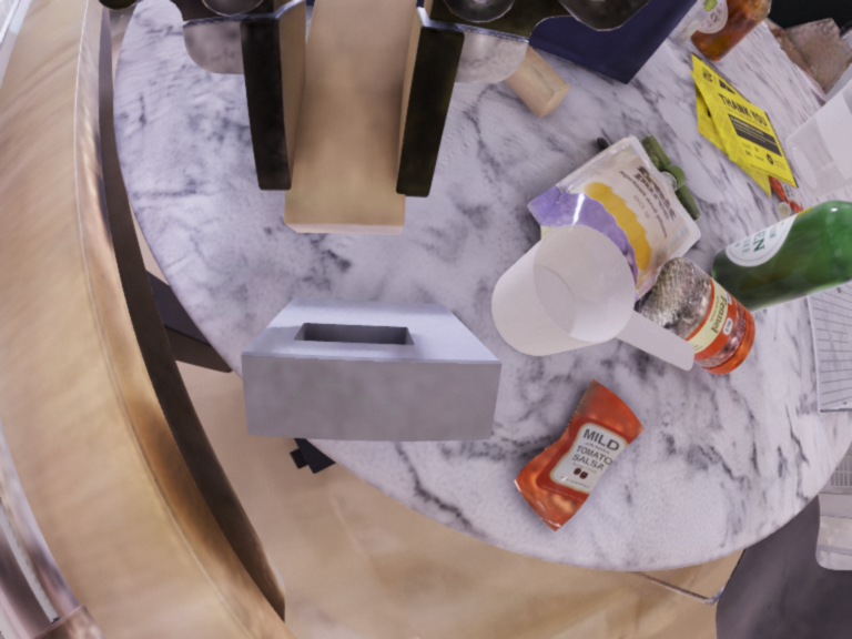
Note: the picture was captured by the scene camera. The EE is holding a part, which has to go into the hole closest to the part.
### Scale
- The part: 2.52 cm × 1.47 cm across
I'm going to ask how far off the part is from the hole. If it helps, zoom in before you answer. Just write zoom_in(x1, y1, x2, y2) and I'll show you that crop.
zoom_in(10, 0, 480, 470)
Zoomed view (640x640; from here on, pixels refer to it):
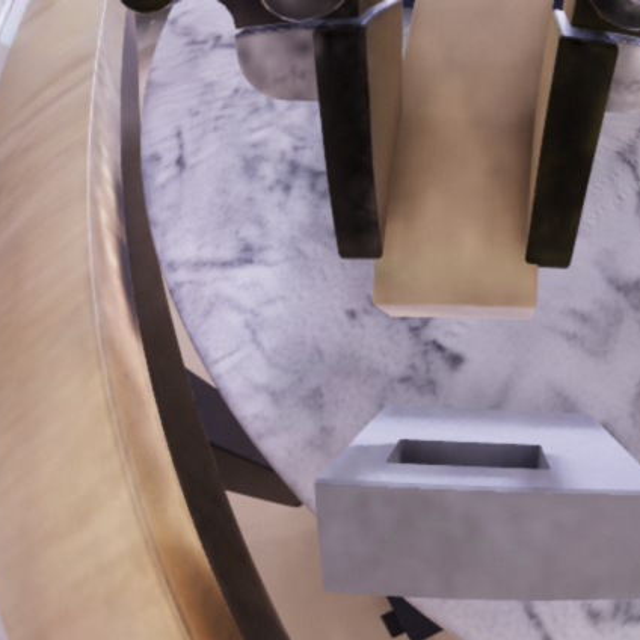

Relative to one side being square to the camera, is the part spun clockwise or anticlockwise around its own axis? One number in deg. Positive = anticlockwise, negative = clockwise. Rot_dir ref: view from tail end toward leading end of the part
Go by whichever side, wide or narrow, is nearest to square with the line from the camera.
-5
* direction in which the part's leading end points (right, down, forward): [-0.04, 1.00, 0.08]
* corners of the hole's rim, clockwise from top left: (399, 439), (540, 444), (550, 469), (385, 462)

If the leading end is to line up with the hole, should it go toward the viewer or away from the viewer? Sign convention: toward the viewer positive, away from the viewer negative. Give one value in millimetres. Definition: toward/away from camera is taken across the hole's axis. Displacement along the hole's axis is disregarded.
+1.2

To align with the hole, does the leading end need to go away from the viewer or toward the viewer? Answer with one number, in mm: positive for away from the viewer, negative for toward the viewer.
-1.2

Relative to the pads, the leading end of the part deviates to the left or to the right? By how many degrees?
1° right
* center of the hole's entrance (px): (469, 453)
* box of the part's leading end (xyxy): [371, 303, 536, 320]
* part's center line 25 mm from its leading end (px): (466, 171)
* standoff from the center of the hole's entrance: 23.4 mm

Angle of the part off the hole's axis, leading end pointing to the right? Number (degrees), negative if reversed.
+1

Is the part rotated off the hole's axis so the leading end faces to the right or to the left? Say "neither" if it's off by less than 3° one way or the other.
neither
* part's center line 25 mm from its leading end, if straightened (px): (468, 163)

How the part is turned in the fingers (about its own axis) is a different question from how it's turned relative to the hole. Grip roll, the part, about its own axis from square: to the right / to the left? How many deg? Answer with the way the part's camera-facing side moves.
1° left
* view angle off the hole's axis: 75°

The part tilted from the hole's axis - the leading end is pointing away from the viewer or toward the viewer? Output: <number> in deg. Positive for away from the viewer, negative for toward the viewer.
-9

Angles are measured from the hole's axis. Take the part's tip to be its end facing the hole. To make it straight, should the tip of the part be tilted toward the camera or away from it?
The tip should be tilted 9° away from the camera.

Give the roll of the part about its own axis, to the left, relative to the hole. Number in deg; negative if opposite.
+2
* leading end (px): (456, 311)
